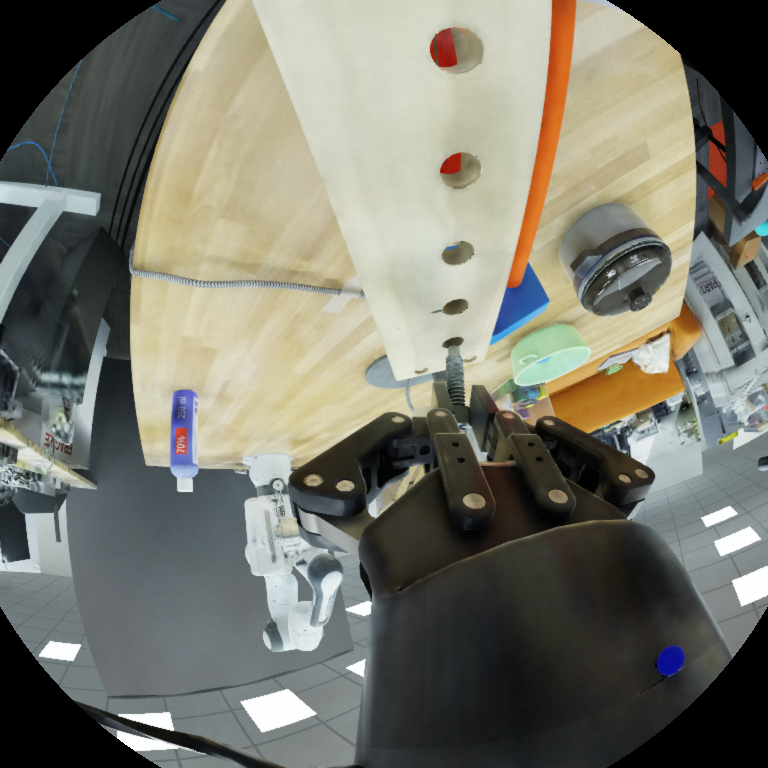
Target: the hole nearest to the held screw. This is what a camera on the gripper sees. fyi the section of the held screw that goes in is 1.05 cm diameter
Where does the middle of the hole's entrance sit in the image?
(453, 343)
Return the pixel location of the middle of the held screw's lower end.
(453, 348)
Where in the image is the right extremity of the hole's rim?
(463, 339)
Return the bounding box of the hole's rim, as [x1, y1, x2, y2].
[442, 337, 463, 348]
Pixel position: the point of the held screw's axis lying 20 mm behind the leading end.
(455, 376)
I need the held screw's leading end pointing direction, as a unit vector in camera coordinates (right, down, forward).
[0.06, -0.91, 0.40]
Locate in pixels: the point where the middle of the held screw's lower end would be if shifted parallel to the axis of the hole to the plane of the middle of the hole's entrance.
(452, 343)
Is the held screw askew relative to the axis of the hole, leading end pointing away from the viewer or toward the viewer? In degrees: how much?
6 degrees away
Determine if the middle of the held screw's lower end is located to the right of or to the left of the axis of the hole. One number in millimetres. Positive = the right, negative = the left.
-1
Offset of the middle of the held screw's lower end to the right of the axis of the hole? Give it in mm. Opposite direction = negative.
-1
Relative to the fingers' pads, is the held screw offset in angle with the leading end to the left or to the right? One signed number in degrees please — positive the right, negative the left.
0
